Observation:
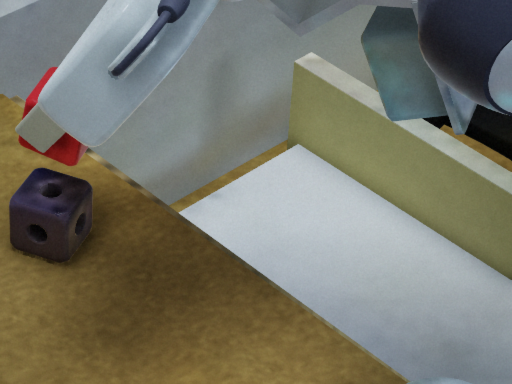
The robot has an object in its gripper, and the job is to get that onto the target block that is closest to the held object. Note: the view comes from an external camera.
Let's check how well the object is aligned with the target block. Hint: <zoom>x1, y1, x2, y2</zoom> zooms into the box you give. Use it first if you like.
<zoom>0, 90, 140, 230</zoom>
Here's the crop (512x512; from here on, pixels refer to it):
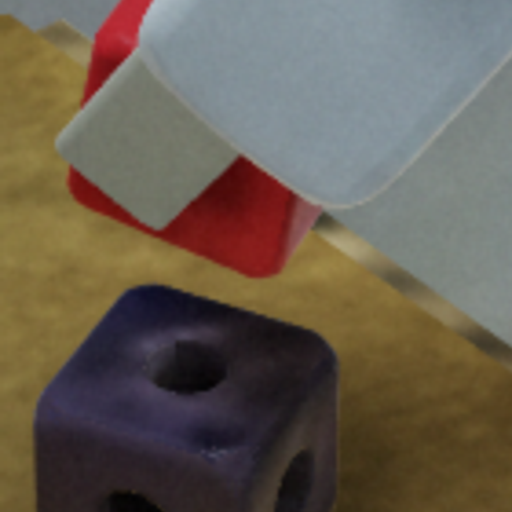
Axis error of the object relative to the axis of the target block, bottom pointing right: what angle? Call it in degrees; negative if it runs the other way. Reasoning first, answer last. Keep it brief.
Bottom at [211, 181]
10 mm back along its center line: [222, 130]
If it were straight, that would be at [211, 125]
The difference has a component of 11.0 px right
At about 7.1 px/mm, that's 11.0 / 7.1 = 1.5 mm
Its back end leans asin(1.5 / 10) = 9° that way, so its bottom points left
Answer: -9
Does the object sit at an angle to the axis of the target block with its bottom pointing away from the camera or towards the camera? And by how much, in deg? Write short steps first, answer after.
If it were straight, the object would be seen about 52° from end-on
It's seen about 47° from end-on
Its back end leans 52 - 47 = 5° towards the camera, so its bottom points away from the camera
Answer: away, 5°
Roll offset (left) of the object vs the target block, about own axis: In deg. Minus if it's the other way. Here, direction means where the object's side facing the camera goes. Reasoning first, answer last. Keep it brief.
Across its bottom, its midline runs from [108, 137] to [314, 225]
Matched to the target block, that would run from [110, 135] to [313, 228]
So it's rolled about 2° right
Answer: -2
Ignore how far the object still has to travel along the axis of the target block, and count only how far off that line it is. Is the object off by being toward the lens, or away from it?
Away from the lens, 10.9 mm.
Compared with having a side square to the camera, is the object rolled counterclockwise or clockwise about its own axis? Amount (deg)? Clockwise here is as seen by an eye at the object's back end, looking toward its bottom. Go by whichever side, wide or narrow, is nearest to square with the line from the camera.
clockwise, 16°
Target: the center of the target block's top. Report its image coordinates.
[186, 365]
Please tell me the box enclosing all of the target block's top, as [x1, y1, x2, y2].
[31, 270, 339, 464]
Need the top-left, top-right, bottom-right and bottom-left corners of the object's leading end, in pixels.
[155, 72], [359, 159], [269, 293], [59, 204]
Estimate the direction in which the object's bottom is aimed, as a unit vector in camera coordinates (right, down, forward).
[-0.22, 0.70, 0.68]
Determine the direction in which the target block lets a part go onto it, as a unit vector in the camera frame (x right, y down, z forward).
[-0.06, 0.77, 0.63]
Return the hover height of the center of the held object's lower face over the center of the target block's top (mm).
24.9 mm
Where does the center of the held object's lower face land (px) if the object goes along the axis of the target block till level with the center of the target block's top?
[211, 317]
